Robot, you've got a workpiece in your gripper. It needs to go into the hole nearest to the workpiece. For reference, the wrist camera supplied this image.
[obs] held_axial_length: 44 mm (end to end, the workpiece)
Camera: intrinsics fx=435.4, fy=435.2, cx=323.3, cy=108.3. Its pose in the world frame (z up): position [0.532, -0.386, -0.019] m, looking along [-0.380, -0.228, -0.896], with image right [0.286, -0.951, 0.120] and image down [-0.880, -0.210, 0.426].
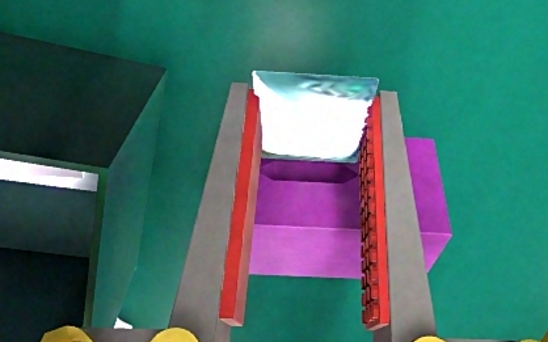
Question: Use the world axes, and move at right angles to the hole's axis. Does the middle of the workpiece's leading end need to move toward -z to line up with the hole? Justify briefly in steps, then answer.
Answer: Move to the right ≈ 0.0 mm, along [0.21, -0.97, 0.13]
Move further from the camera ≈ -4.0 mm, along [0.42, -0.03, -0.91]
z: 0.0 × 0.13 + -4.0 × -0.91 = 3.6 mm
Answer: no
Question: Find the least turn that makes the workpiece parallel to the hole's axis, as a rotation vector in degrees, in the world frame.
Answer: [-1, 6, -1]
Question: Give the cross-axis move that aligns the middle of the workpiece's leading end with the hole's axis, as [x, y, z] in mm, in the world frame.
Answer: [-1.7, 0.1, 3.6]
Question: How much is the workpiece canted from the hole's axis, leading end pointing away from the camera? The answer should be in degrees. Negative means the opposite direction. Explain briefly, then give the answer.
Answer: Leading end at [309, 159]
30 mm back along its center line: [313, 107]
If it were straight, that would be at [313, 99]
The difference has a component of 8.1 px nearer to the camera
At about 2.64 px/mm, that's 8.1 / 2.64 = 3.1 mm
Its tail end leans asin(3.1 / 30) = 6° that way, so its leading end points further from the camera
Answer: +6
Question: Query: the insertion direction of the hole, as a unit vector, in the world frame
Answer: [-0.88, -0.24, -0.40]
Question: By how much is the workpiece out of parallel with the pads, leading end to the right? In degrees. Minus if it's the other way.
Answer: 0
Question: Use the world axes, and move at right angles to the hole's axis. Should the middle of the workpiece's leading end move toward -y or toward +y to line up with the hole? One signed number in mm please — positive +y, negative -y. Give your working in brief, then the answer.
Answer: Move to the right ≈ 0.0 mm, along [0.21, -0.97, 0.13]
Move further from the camera ≈ -4.0 mm, along [0.42, -0.03, -0.91]
y: 0.0 × -0.97 + -4.0 × -0.03 = 0.1 mm
Answer: +0.1
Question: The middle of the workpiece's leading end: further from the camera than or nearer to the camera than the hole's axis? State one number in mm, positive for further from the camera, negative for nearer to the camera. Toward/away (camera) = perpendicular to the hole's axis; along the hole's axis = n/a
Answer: +4.0
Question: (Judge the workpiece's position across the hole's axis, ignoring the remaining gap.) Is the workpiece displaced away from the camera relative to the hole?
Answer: Yes
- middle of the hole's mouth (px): [308, 172]
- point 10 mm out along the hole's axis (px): [309, 154]
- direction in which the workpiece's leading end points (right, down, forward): [-0.07, 0.58, 0.81]
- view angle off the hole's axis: 33 degrees
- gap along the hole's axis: 1.6 mm
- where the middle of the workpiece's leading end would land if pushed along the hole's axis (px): [308, 162]
